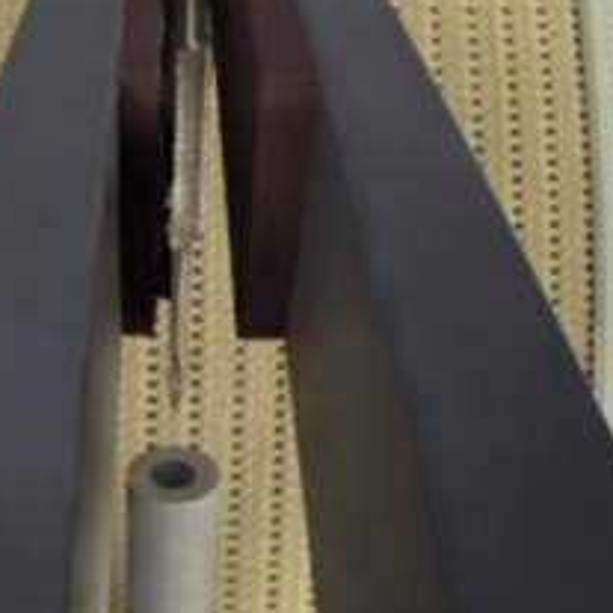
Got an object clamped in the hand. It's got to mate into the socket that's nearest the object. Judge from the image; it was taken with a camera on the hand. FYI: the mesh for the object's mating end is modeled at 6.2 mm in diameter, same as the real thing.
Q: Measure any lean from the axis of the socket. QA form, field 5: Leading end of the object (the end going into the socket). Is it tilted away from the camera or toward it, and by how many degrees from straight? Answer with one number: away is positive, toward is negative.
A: 12°

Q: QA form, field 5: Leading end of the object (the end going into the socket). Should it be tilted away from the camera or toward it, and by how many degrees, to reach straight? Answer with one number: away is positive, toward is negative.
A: -12°

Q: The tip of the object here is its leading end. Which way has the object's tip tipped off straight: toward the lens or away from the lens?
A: Away from the lens, by 12°.

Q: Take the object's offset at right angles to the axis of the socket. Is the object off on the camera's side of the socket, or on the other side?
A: the camera's side
